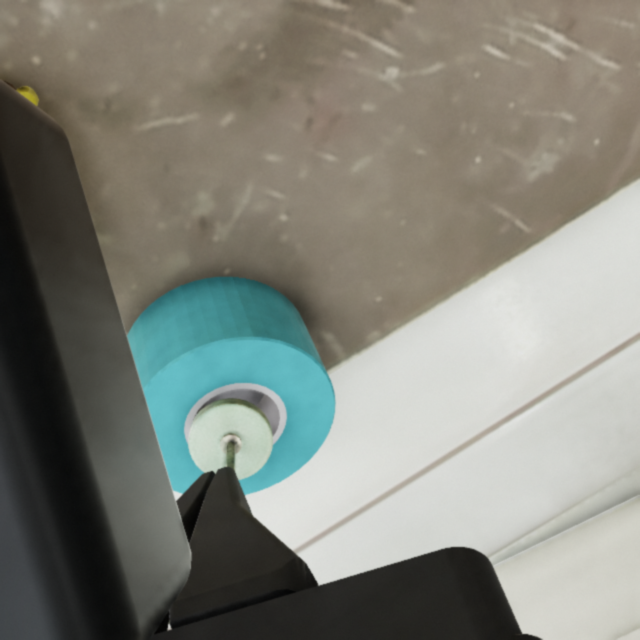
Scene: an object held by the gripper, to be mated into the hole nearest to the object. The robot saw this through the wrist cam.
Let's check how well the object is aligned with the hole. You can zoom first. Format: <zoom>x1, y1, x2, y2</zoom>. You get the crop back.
<zoom>150, 350, 350, 550</zoom>
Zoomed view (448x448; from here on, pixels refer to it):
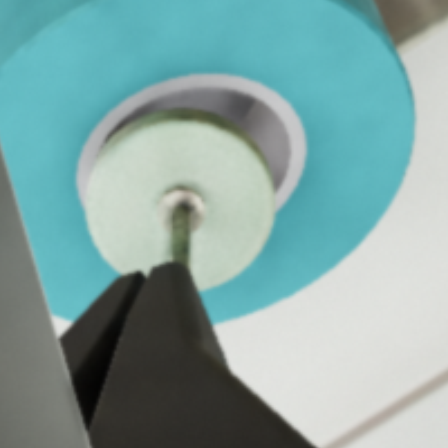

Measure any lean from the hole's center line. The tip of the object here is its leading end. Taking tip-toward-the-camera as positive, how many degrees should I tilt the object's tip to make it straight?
21 degrees

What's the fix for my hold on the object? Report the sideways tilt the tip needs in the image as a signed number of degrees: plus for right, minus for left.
-6°

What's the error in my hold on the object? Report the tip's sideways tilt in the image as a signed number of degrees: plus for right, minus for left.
6°

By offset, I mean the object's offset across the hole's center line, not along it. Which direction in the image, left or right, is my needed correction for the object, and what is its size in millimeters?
Right, 2 mm

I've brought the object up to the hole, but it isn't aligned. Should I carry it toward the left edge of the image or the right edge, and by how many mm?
The right edge, 2 mm

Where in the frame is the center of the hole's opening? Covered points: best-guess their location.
(193, 166)

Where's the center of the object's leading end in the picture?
(181, 193)

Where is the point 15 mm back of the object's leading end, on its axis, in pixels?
(180, 244)

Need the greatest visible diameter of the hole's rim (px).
202 px

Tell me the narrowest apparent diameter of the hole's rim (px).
149 px

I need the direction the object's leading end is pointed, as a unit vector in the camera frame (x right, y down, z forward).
[-0.11, -0.25, 0.96]

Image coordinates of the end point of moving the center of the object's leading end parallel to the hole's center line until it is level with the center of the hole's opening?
(174, 169)
